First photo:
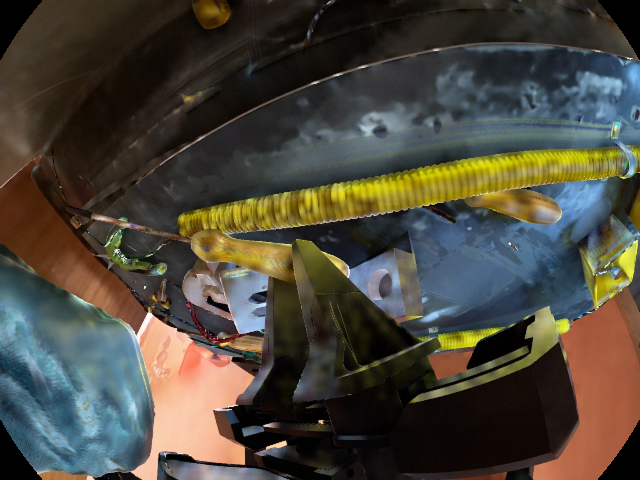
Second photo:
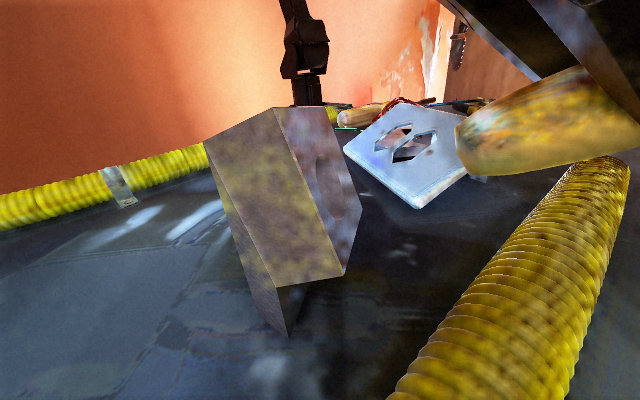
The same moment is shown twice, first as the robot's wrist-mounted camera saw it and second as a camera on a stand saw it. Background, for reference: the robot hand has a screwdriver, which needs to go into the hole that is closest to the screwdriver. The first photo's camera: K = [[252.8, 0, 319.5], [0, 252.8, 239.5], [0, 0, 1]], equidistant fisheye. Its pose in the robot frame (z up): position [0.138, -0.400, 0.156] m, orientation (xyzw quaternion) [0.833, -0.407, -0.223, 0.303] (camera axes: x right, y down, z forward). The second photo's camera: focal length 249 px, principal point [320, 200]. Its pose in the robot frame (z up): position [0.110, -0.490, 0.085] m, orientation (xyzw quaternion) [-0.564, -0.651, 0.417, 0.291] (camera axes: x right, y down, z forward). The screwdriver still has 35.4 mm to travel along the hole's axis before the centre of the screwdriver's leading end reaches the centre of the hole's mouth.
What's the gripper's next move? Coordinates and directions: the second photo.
Move the screwdriver 0.16 cm toward the top of the picture and 0.32 cm away from the viewer. Then push it straight in.
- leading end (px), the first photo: [344, 274]
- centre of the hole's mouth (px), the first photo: [379, 284]
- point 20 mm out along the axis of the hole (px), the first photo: [358, 280]
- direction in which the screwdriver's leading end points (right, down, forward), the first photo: [0.81, 0.22, 0.55]
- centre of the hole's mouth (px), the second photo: [331, 186]
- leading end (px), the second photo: [456, 152]
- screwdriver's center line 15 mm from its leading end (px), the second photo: [527, 130]
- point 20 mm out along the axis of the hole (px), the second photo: [394, 166]
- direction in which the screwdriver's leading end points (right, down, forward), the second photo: [-0.89, 0.28, 0.36]
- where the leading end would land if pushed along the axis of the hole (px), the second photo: [329, 192]
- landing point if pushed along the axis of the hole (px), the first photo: [382, 281]
